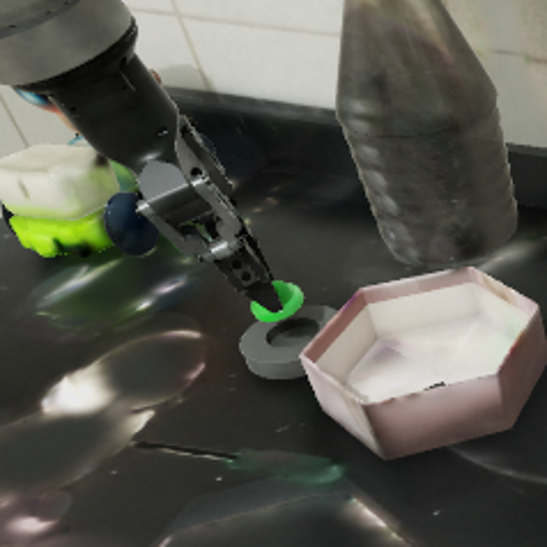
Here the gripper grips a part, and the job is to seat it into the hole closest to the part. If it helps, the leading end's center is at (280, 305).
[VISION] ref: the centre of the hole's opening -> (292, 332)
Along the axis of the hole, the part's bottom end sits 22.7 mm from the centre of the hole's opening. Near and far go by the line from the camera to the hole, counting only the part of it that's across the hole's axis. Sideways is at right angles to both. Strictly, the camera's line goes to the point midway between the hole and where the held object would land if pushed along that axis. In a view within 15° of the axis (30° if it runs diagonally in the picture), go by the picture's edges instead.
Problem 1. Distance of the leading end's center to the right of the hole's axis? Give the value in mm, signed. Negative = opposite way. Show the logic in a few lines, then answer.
Leading end at (280, 305), hole at (292, 332)
Gap along the axis ≈ 22.7 mm
Pushed straight in, it lands at (291, 332)
Its miss has a component of 1.2 px to the left
Scale that way ≈ 1.58 px/mm
Offset = 1.2 / 1.58 = 0.8 mm
=> -0.8
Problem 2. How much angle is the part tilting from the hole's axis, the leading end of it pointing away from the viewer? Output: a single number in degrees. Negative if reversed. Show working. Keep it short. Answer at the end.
If it were straight, the part would be seen about 60° from end-on
It's seen about 57° from end-on
Its upper end leans 60 - 57 = 3° toward the viewer, so its leading end points away from the viewer
=> 3
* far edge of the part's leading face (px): (274, 293)
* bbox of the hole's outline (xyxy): [265, 317, 319, 347]
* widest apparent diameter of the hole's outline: 55 px
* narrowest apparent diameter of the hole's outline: 27 px
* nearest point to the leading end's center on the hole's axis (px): (281, 305)
